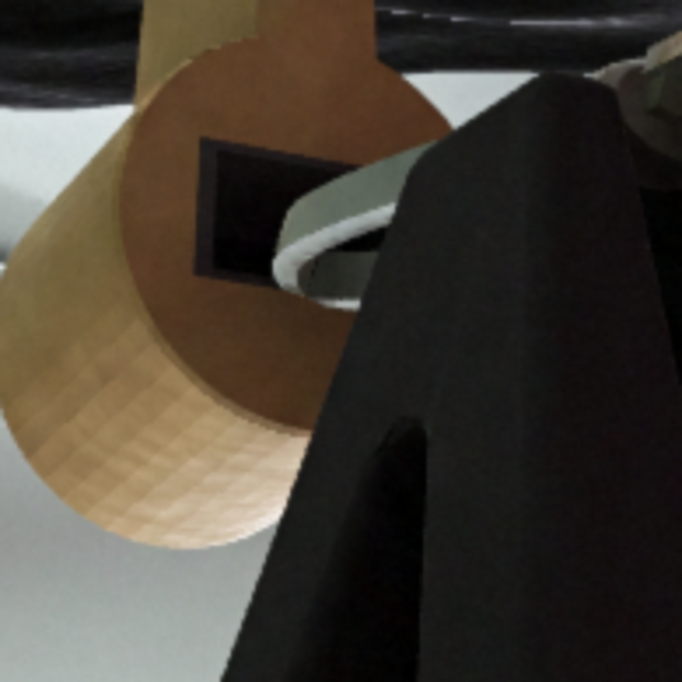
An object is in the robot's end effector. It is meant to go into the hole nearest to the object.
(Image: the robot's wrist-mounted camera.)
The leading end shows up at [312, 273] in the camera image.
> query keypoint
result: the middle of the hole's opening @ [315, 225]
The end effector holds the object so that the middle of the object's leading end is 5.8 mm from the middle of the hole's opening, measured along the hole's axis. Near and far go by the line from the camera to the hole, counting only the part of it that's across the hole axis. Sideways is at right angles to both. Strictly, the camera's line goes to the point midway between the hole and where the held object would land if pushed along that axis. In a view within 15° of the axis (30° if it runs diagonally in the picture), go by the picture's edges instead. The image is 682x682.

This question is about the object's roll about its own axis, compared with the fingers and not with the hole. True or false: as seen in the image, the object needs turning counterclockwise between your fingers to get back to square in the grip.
True
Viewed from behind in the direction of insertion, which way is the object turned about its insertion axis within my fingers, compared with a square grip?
Clockwise
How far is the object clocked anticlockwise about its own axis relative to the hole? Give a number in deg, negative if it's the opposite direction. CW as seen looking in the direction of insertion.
-12
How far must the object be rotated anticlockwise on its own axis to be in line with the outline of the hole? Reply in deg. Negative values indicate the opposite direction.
12
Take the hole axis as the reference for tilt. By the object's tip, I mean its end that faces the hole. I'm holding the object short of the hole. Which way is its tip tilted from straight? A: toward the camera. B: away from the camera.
B
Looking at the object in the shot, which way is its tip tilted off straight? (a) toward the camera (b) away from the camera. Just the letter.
b
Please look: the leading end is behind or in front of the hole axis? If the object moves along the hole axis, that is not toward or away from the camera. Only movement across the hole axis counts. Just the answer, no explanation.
in front
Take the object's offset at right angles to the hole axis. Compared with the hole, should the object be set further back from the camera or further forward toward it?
Further back
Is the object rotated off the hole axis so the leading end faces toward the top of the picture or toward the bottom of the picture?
up
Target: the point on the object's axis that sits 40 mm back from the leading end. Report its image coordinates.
[652, 110]
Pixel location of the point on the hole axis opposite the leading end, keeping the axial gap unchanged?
[355, 189]
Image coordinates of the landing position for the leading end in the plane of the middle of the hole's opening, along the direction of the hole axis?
[273, 308]
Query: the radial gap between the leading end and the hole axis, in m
0.0062 m
